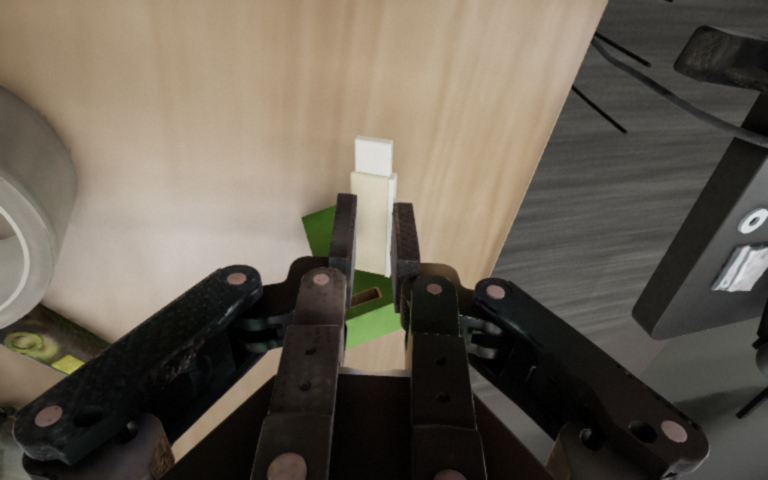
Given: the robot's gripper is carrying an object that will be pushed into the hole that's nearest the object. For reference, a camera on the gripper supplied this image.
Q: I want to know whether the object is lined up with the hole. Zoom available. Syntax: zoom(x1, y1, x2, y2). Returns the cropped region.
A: zoom(270, 170, 510, 410)
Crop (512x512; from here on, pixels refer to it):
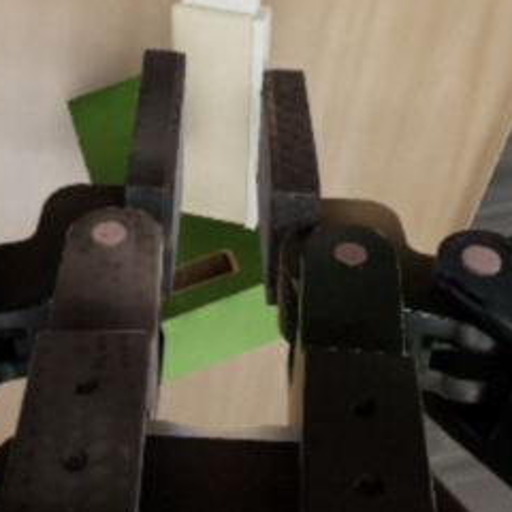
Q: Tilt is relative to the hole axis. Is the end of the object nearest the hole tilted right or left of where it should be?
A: left
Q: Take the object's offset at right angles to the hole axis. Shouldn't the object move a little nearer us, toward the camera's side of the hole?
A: No
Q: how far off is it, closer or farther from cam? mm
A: closer, 4 mm
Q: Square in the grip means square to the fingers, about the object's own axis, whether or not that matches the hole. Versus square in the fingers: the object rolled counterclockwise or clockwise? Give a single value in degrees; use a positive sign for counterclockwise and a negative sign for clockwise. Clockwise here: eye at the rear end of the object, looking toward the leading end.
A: -15
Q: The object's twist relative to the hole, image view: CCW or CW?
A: CW
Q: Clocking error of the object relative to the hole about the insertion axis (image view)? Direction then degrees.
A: CW 32 deg
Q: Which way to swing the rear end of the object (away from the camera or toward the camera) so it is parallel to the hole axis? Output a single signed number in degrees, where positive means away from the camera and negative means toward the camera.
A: -2
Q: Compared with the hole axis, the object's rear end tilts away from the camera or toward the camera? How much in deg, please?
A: 2° away
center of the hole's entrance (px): (191, 274)
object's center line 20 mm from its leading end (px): (218, 126)
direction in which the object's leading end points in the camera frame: [-0.02, 0.78, 0.62]
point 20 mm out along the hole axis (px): (166, 207)
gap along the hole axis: 18 mm
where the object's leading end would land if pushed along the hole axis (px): (236, 275)
